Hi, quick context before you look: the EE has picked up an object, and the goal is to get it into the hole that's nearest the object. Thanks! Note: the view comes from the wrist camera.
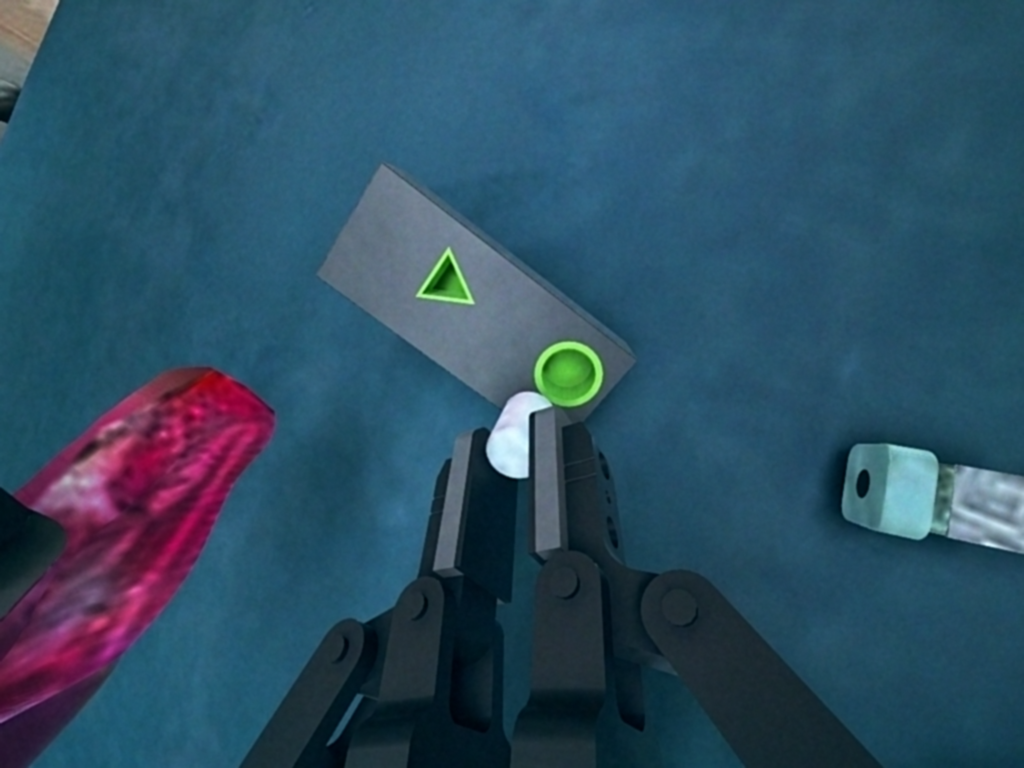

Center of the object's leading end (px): (530, 413)
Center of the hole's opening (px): (568, 374)
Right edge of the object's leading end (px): (556, 415)
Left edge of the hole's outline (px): (541, 374)
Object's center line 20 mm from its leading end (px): (515, 453)
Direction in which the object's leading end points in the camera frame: [0.23, -0.44, 0.87]
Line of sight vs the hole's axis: 17°
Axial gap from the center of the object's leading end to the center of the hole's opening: 7.5 mm
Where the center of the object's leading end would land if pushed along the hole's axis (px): (531, 404)
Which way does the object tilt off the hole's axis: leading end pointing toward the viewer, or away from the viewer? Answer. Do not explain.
Toward
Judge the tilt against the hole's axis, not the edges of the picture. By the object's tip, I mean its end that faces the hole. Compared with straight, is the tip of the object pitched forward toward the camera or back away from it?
The tip is pitched forward toward the camera.
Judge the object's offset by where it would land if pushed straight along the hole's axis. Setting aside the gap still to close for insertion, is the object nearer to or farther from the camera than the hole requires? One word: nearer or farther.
farther
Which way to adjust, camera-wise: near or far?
Near.
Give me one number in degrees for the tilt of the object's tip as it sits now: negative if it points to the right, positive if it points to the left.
-9°
